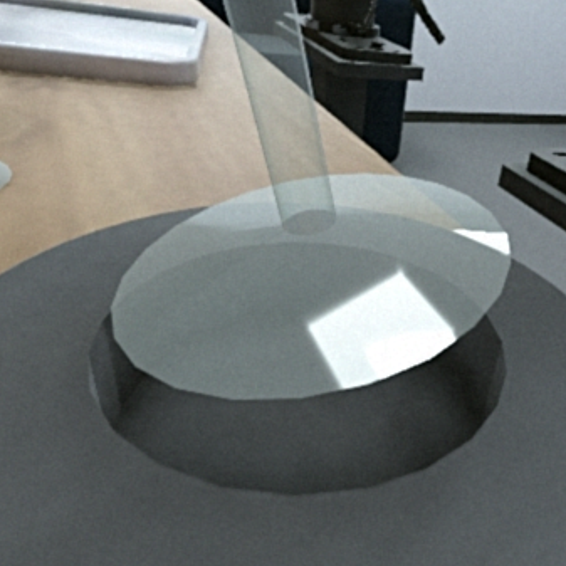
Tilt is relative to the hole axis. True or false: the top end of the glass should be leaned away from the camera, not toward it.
True
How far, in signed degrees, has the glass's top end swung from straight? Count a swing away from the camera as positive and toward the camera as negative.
-4°
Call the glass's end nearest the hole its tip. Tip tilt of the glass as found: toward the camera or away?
As found, the tip is tilted 4° away from the camera.
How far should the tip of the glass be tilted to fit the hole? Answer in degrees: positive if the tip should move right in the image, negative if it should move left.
-13°
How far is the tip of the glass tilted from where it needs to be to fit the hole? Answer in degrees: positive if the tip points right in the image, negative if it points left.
+13°
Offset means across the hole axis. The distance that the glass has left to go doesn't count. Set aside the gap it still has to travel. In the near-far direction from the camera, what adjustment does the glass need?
Move it nearer the camera.
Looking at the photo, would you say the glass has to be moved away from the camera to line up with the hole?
No
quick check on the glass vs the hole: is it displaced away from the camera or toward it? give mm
away from the camera, 0.9 mm
